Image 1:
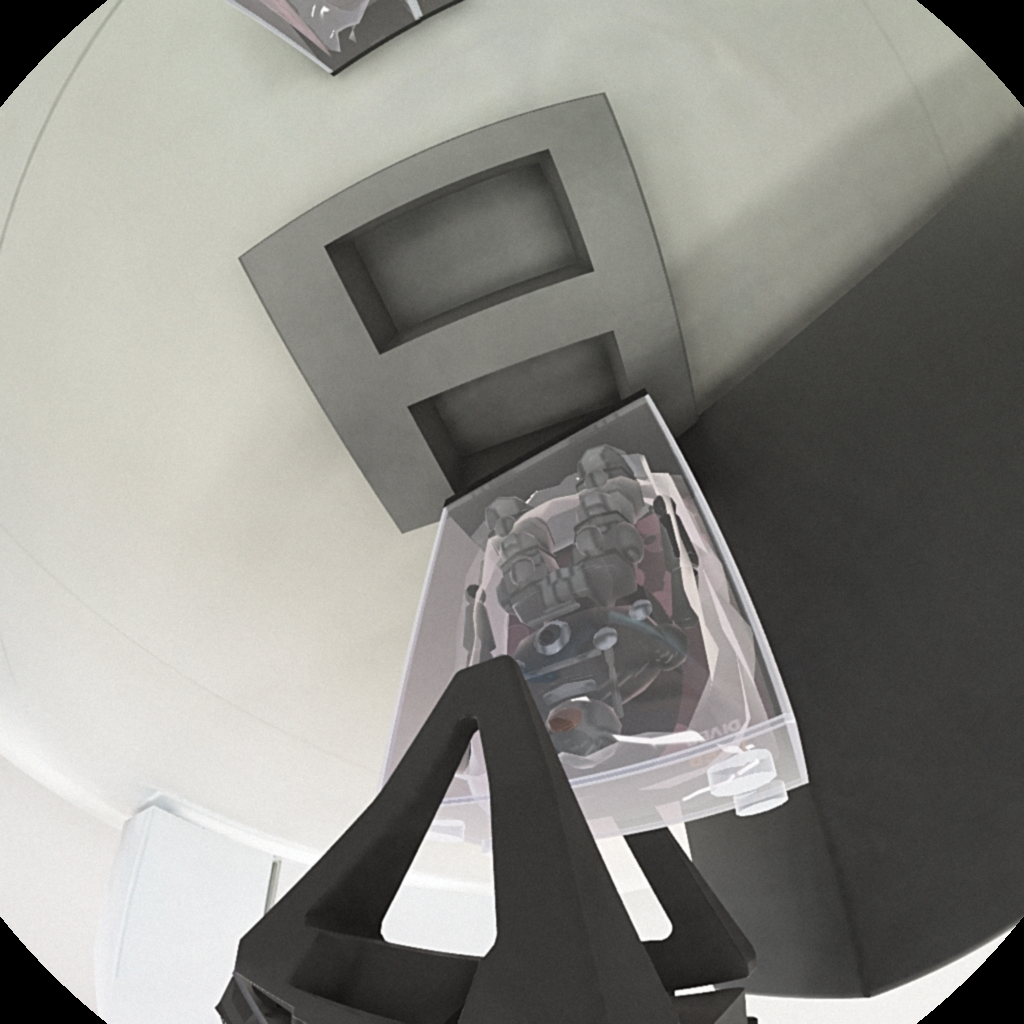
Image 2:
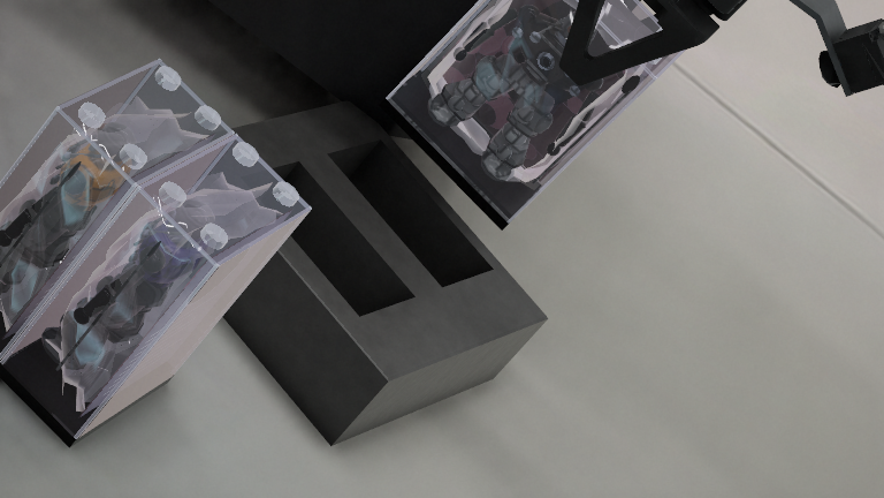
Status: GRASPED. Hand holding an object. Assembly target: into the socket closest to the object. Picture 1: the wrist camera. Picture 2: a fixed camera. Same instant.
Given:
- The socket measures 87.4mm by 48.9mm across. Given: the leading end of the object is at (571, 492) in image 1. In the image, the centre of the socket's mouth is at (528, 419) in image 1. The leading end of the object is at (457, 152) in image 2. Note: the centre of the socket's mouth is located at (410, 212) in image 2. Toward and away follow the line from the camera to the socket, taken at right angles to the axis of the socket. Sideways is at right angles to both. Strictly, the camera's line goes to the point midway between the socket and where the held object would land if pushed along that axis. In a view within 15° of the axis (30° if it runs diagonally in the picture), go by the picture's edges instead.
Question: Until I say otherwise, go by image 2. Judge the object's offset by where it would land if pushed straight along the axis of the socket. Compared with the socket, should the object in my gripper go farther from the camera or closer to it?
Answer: It should go closer to the camera.
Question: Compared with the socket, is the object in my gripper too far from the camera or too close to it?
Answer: It's too far from the camera.
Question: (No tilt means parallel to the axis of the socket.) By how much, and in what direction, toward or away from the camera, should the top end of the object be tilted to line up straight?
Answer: 2° away from the camera
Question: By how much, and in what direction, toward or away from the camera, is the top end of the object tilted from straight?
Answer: 2° toward the camera
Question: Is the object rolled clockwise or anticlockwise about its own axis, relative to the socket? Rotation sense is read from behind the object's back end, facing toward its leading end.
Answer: Anticlockwise
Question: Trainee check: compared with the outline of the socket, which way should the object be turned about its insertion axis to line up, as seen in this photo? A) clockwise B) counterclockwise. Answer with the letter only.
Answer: A
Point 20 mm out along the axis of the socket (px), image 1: (531, 441)
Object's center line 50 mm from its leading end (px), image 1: (581, 590)
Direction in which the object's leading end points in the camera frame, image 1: [0.04, -0.60, 0.80]
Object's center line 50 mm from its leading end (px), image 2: (521, 87)
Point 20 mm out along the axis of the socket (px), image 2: (434, 184)
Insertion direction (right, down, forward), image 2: [-0.58, 0.66, 0.48]
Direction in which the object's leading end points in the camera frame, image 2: [-0.61, 0.60, 0.51]
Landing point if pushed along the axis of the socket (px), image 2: (422, 193)
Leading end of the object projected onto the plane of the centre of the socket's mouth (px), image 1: (561, 452)
